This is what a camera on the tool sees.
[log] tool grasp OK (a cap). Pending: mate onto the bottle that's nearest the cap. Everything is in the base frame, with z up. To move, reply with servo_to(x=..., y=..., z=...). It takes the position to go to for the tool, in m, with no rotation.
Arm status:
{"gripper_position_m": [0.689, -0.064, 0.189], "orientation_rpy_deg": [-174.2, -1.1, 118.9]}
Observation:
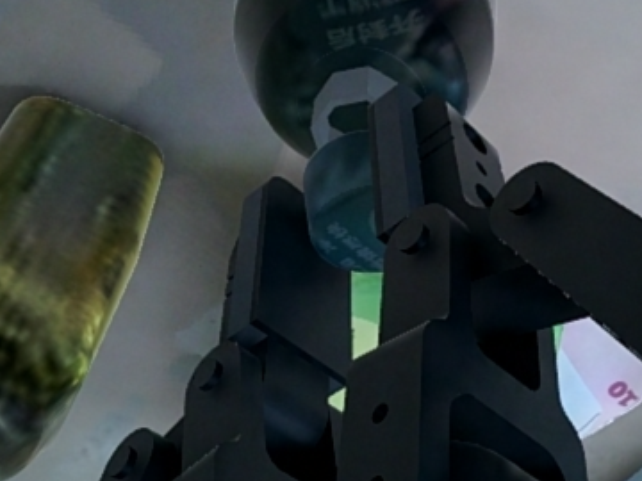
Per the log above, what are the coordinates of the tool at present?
[0.689, -0.064, 0.189]
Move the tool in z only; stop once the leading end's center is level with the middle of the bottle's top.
servo_to(x=0.689, y=-0.064, z=0.171)
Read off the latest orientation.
[-174.2, -1.1, 118.9]
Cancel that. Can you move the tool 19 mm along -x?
servo_to(x=0.670, y=-0.064, z=0.189)
